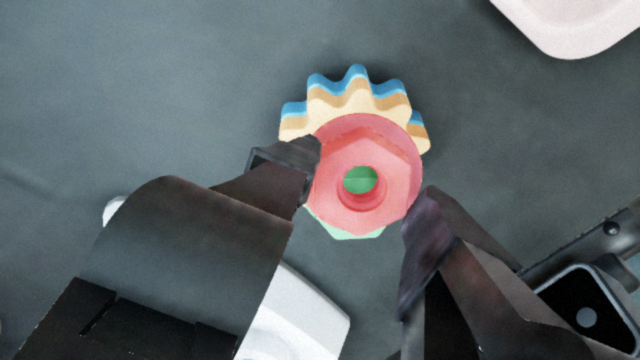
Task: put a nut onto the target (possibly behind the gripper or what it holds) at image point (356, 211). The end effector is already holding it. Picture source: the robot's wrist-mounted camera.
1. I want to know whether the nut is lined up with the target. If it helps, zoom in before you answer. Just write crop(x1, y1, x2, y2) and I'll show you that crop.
crop(190, 90, 460, 360)
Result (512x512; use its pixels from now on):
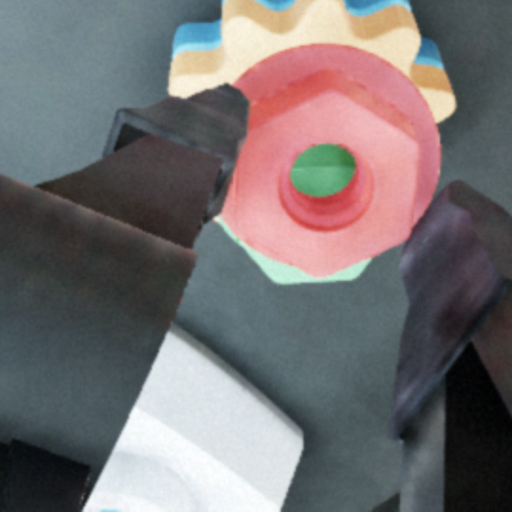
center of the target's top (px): (314, 230)
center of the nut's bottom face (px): (321, 157)
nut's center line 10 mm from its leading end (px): (325, 181)
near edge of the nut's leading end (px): (307, 43)
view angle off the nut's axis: 19°
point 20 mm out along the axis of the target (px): (324, 317)
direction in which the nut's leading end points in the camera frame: [0.02, -0.34, 0.94]
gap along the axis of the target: 5.7 mm
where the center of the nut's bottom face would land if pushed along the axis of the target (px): (318, 135)

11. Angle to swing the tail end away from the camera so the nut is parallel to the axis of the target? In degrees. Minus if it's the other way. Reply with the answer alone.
16

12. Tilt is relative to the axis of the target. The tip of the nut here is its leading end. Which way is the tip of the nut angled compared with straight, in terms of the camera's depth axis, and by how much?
Away from the camera, 16°

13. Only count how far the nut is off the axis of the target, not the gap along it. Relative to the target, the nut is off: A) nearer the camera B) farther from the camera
A

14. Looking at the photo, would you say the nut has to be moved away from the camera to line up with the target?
Yes
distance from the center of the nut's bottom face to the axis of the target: 18.6 mm
